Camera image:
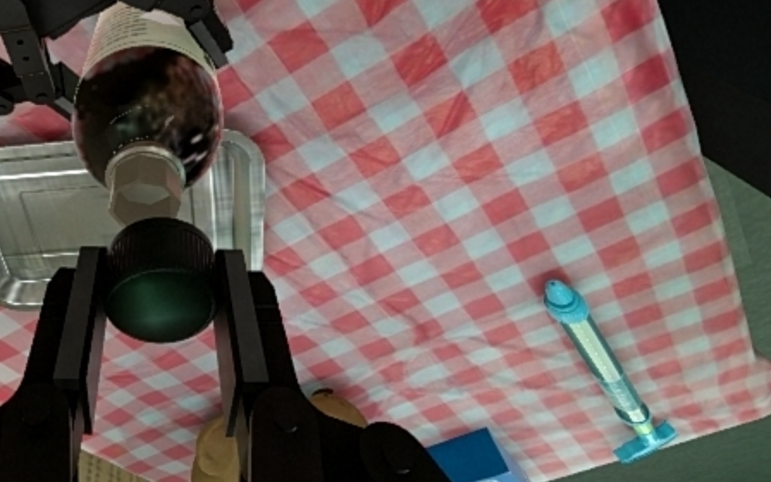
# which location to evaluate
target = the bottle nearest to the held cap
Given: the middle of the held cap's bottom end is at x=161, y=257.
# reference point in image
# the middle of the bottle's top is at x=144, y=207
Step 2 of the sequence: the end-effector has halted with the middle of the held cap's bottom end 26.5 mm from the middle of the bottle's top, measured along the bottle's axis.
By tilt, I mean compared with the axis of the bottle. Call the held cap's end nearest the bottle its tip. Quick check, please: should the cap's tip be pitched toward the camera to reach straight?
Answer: Yes
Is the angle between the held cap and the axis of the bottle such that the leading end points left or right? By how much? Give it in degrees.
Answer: 1° right
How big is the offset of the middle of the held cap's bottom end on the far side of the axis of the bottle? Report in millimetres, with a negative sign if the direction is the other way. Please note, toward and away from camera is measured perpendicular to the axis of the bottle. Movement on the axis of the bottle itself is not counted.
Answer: -6
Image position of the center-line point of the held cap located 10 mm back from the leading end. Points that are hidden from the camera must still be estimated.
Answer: x=161, y=285
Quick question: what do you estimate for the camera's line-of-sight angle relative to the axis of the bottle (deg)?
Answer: 43
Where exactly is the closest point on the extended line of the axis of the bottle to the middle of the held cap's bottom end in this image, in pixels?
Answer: x=142, y=271
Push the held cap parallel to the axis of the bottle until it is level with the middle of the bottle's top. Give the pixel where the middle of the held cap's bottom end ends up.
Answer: x=160, y=194
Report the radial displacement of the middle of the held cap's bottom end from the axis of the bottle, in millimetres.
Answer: 8
